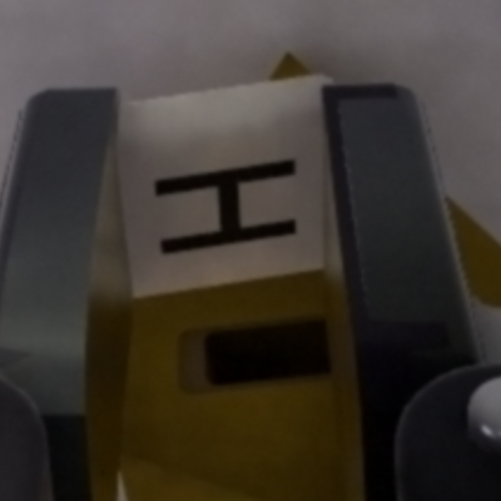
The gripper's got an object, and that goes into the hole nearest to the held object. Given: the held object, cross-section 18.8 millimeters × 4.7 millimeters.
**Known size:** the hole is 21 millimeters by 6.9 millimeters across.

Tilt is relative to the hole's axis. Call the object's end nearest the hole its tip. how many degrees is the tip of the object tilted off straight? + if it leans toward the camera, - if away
-12°

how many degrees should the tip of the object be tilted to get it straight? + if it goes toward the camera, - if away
+12°

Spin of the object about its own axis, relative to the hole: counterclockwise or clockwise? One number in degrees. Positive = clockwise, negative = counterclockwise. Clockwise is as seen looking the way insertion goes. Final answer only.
-8

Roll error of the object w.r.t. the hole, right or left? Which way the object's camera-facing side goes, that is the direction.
Right

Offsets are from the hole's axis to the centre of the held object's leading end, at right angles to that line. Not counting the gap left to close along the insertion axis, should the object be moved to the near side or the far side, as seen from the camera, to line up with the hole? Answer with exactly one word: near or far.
far

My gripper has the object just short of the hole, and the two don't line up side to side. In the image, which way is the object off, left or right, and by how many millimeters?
Left, 7 mm

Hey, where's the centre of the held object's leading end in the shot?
(229, 265)

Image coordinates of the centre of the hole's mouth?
(322, 346)

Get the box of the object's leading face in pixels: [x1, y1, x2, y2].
[115, 227, 345, 305]

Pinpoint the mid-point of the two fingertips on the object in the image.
(227, 173)

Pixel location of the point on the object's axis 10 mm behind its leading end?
(224, 185)

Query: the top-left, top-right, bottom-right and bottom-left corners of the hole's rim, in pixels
(204, 333), (436, 307), (448, 360), (205, 386)

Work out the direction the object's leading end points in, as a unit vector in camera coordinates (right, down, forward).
[0.09, 0.77, 0.64]

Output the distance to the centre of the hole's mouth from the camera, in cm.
14.6 cm

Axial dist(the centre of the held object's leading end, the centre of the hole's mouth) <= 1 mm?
No

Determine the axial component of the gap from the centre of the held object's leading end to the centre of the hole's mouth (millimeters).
12

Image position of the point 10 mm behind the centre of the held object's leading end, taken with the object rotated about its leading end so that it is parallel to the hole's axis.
(211, 168)

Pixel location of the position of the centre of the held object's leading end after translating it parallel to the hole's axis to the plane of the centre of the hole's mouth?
(249, 373)
